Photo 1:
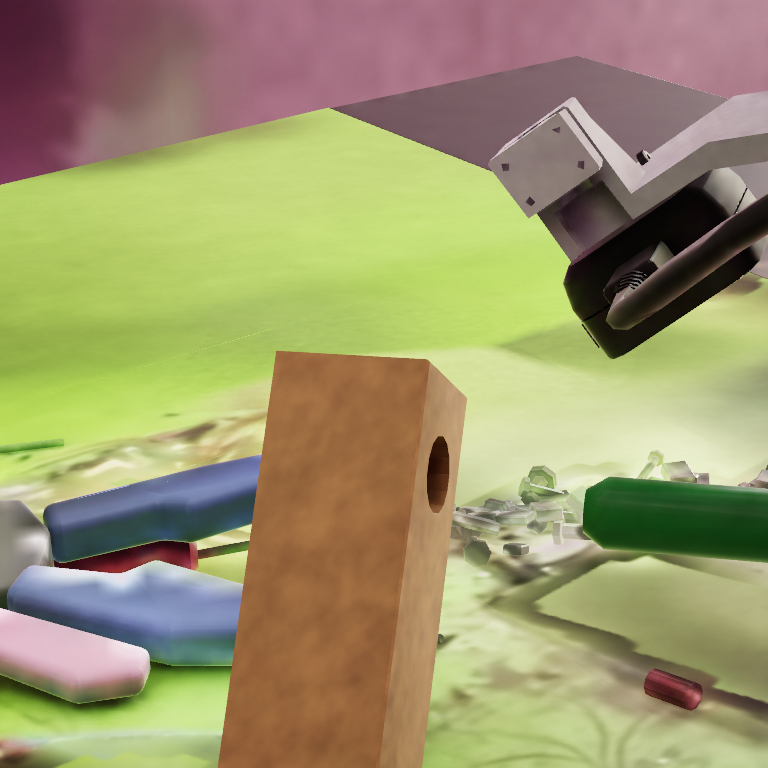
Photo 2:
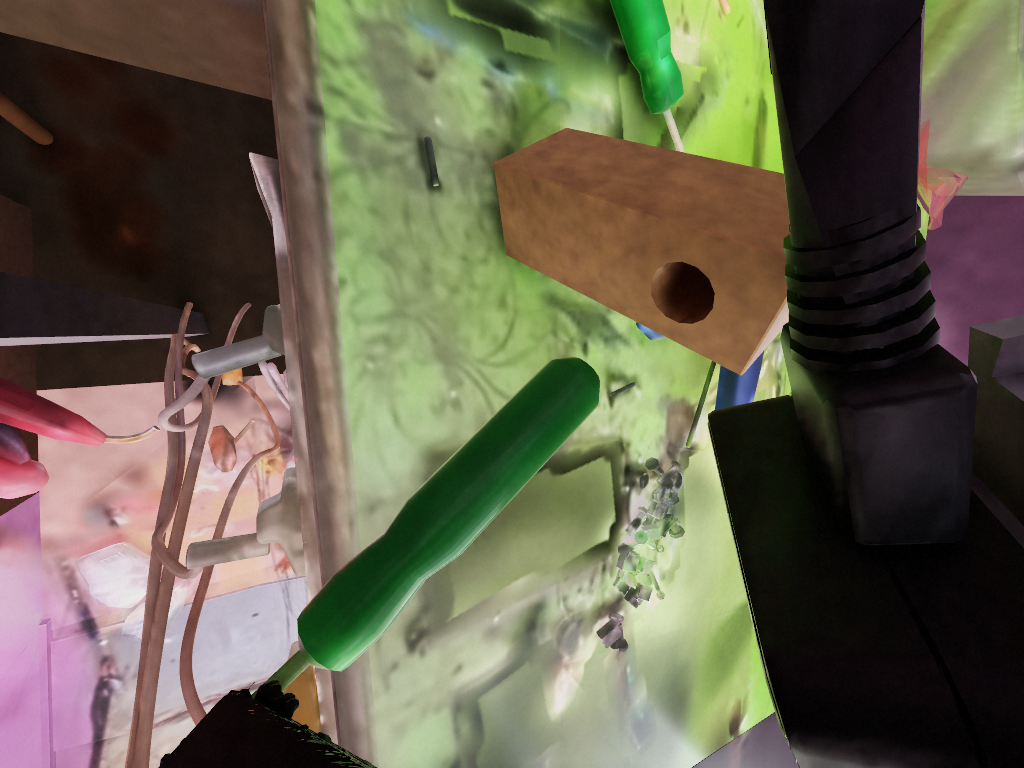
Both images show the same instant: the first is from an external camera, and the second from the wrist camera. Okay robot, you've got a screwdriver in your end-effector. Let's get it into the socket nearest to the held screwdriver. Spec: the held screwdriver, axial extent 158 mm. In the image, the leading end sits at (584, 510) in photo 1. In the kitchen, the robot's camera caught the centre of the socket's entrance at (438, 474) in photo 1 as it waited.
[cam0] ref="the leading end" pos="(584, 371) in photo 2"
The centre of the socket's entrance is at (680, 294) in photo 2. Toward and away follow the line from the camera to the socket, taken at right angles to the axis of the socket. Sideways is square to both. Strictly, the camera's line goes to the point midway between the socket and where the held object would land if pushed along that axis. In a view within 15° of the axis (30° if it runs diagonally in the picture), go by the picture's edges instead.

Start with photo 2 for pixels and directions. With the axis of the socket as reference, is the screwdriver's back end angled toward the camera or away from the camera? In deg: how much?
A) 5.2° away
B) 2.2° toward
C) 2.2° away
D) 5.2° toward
A

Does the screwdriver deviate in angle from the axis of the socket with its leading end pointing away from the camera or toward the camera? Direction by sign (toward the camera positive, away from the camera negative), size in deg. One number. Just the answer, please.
5.2

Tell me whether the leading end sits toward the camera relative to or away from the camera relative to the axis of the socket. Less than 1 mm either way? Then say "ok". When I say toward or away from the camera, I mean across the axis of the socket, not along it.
away

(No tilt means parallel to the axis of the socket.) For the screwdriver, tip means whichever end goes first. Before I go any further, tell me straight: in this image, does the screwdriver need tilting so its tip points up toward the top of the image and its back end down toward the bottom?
No
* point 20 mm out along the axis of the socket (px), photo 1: (522, 480)
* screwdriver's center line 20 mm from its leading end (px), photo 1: (671, 517)
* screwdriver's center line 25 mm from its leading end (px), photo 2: (517, 439)
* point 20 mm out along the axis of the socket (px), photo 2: (636, 333)
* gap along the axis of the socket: 33.7 mm
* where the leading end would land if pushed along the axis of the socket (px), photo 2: (660, 306)
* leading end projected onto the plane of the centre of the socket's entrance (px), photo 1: (443, 500)
